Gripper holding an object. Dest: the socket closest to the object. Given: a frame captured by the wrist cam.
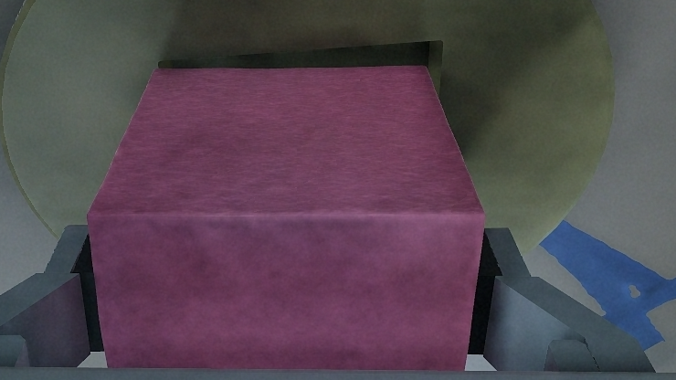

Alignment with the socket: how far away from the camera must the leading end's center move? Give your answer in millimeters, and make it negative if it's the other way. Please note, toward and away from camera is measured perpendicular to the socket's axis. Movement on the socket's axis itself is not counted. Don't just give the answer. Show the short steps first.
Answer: Leading end at [287, 184], socket at [304, 155]
Gap along the axis ≈ 9.7 mm
Pushed straight in, it lands at [287, 155]
Its miss has a component of 1.1 px nearer to the camera
Scale that way ≈ 3.07 px/mm
Offset = 1.1 / 3.07 = 0.4 mm
Answer: 0.4
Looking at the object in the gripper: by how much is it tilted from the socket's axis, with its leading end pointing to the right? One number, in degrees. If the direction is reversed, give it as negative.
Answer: 0
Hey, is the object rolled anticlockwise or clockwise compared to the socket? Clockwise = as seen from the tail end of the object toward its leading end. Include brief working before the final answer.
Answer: Across its leading end, its midline runs from [158, 184] to [416, 184]
Matched to the socket, that would run from [159, 192] to [416, 176]
So it's rolled about 4° clockwise
Answer: clockwise
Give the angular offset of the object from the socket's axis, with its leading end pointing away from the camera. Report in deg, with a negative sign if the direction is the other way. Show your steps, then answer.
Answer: If it were straight, the object would be seen about 45° from end-on
It's seen about 31° from end-on
Its tail end leans 45 - 31 = 14° nearer to the camera, so its leading end points further from the camera
Answer: 14
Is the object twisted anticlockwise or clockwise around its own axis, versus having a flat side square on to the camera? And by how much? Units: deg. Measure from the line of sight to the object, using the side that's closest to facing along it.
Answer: 0 deg
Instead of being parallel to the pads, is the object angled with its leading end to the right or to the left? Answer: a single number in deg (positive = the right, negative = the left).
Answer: 0
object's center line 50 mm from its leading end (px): [287, 336]
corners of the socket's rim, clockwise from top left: [152, 59], [443, 40], [429, 234], [195, 247]
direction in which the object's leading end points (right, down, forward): [0.01, -0.44, 0.90]
